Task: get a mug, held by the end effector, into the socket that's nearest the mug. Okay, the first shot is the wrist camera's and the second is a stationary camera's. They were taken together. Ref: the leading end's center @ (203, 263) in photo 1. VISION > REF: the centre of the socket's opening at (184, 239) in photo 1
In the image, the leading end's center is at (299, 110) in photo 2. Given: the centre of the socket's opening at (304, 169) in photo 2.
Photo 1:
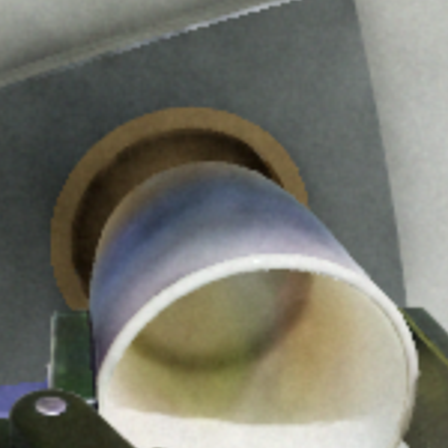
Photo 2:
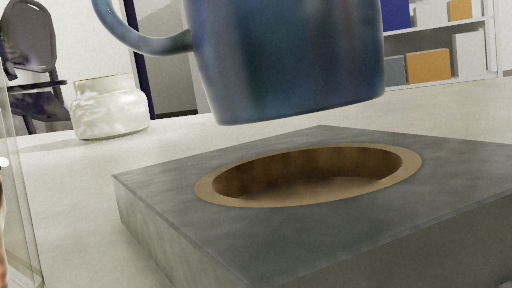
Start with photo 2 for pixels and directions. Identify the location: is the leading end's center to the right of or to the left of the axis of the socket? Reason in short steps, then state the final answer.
Leading end at (299, 110), socket at (304, 169)
Gap along the axis ≈ 19.2 mm
Pushed straight in, it lands at (307, 168)
Its miss has a component of 2.8 px to the right
Scale that way ≈ 3.08 px/mm
Offset = 2.8 / 3.08 = 0.9 mm
Final answer: right

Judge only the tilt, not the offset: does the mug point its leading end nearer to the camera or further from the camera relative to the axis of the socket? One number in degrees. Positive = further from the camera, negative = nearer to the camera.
-4

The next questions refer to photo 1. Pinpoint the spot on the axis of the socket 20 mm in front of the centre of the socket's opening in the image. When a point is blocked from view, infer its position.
(202, 268)

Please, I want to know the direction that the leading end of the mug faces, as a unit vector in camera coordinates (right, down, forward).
[-0.01, -0.44, 0.90]

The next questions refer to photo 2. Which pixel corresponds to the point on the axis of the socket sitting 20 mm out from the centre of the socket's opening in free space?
(296, 108)

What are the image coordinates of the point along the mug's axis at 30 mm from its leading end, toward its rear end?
(282, 16)

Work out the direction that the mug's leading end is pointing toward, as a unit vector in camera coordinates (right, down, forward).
[0.19, 0.98, 0.10]

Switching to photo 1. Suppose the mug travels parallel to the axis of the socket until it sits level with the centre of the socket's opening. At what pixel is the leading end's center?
(185, 236)
